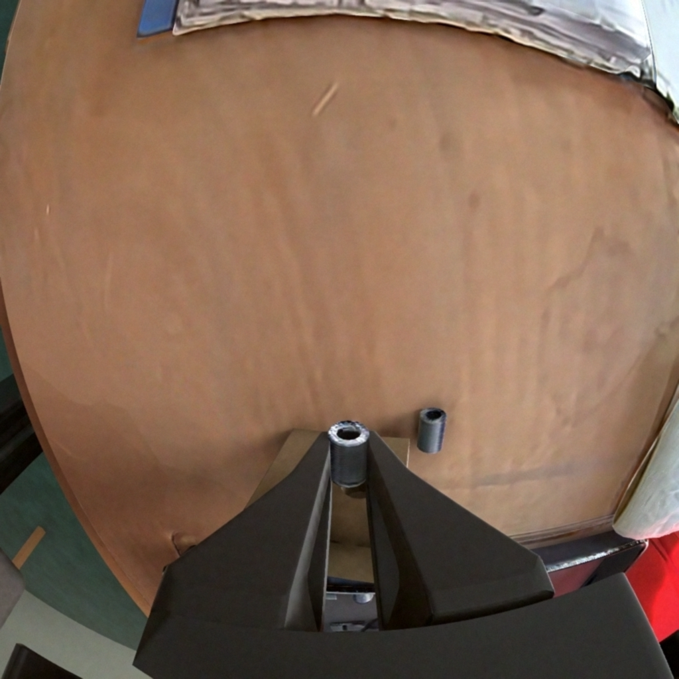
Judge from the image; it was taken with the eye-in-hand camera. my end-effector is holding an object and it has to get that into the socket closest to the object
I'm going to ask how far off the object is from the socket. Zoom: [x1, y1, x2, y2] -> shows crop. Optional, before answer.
[240, 390, 440, 590]
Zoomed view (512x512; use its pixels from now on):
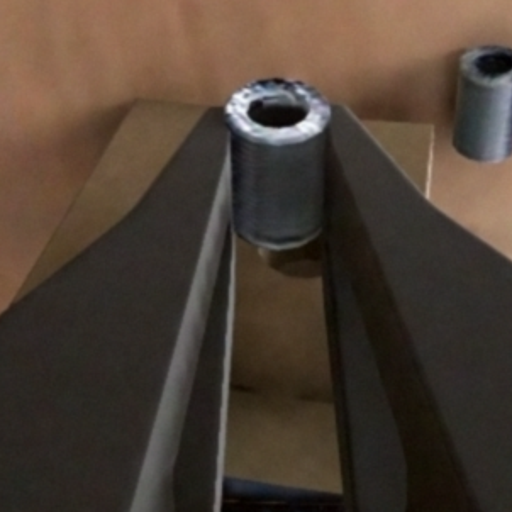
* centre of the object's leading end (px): [277, 217]
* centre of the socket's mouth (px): [306, 243]
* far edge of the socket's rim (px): [305, 211]
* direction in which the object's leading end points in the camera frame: [0.02, 0.92, 0.39]
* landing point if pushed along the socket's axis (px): [281, 297]

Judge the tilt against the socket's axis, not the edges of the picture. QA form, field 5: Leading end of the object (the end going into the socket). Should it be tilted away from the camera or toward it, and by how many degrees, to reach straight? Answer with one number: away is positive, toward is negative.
-3°

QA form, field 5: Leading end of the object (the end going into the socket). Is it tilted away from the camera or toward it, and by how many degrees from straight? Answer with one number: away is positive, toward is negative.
3°

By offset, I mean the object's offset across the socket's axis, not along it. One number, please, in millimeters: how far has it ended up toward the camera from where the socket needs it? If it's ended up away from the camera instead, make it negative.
+11.1 mm

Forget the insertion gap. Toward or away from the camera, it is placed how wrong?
Too much toward the camera

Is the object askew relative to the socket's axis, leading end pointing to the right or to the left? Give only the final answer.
left

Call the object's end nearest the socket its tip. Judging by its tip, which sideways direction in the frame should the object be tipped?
Right
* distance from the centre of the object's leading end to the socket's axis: 11.8 mm
